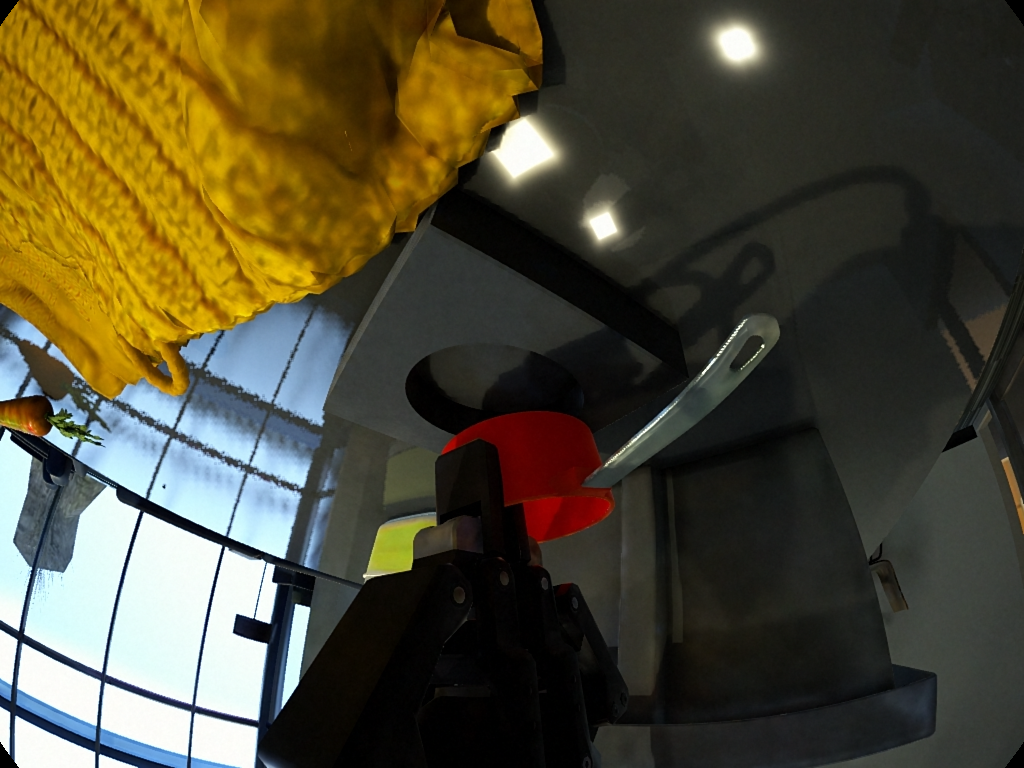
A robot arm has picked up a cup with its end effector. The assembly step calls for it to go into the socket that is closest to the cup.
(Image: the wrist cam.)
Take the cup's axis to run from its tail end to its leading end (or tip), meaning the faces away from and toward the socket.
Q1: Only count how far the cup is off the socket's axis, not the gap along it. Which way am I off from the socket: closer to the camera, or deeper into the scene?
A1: Deeper into the scene.
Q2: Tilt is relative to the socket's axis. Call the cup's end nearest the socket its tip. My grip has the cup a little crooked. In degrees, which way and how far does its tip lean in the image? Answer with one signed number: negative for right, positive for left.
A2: 13°
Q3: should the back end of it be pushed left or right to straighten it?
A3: left
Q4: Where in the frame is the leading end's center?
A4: [515, 447]
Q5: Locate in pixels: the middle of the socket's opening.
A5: [493, 401]
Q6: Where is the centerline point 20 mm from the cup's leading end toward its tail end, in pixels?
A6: [524, 494]
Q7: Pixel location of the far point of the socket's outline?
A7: [491, 443]
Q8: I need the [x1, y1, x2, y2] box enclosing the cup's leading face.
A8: [441, 408, 588, 477]
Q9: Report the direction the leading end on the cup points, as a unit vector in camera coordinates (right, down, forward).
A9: [-0.16, -0.81, 0.56]
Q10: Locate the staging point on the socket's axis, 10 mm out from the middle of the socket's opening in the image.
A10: [490, 425]
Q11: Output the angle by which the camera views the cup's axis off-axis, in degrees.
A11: 64
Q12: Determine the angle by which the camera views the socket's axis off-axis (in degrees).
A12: 57
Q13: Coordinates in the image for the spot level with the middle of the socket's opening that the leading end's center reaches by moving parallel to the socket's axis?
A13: [516, 432]
